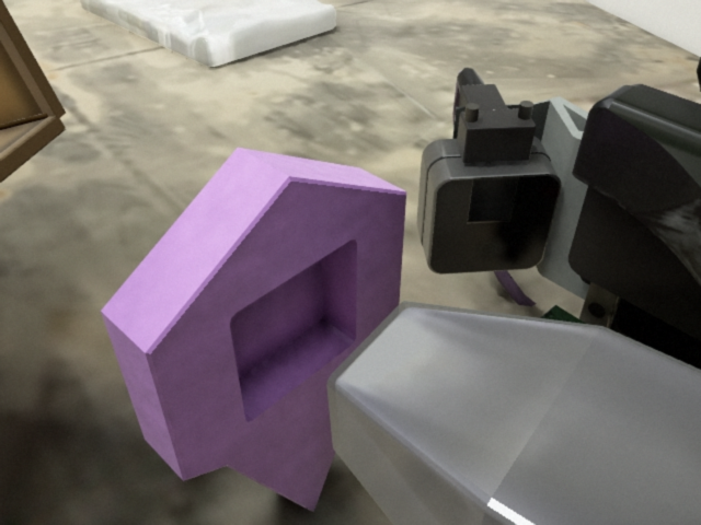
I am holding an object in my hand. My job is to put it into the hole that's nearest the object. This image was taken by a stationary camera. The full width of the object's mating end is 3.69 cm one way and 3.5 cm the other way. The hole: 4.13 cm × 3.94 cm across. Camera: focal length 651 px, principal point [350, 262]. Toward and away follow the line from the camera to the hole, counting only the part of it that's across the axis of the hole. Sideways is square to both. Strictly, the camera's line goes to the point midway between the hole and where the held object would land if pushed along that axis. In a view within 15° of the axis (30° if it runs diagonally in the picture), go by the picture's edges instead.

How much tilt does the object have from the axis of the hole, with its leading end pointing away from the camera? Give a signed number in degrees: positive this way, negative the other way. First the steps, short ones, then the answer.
If it were straight, the object would be seen about 65° from end-on
It's seen about 68° from end-on
Its back end leans 68 - 65 = 3° away from the camera, so its leading end points towards the camera
=> -3
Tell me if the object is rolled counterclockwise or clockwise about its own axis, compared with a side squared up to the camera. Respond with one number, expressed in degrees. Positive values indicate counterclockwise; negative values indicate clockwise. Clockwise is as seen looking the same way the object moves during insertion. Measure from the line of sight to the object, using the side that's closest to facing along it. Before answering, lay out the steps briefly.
Across its leading end, its midline runs from [328, 419] to [405, 336]
Square to the camera, that would run from [337, 432] to [400, 320]
So it's rolled about 32° clockwise
=> -32
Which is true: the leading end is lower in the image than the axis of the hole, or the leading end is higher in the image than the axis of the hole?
higher
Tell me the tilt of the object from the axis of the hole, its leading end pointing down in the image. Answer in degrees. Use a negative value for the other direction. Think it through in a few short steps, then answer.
Leading end at [369, 375]
50 mm back along its center line: [563, 489]
If it were straight, that would be at [550, 509]
The difference has a component of 24.4 px up in the image
At about 4.93 px/mm, that's 24.4 / 4.93 = 4.9 mm
Its back end leans asin(4.9 / 50) = 6° that way, so its leading end points down in the image
=> 6
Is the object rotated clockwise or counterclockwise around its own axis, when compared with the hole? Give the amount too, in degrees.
3° counterclockwise
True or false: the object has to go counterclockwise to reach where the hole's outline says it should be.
False.
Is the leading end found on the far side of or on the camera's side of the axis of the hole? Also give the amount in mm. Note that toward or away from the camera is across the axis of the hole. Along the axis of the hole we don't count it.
1.7 mm to the far side
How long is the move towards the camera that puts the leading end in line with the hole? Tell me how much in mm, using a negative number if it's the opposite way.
1.7
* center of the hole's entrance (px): [301, 331]
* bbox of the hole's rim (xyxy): [228, 236, 357, 425]
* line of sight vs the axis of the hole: 58°
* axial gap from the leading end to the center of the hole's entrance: 22.2 mm
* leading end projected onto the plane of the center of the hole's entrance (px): [306, 329]
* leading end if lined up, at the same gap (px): [363, 377]
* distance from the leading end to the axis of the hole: 2.1 mm
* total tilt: 6°
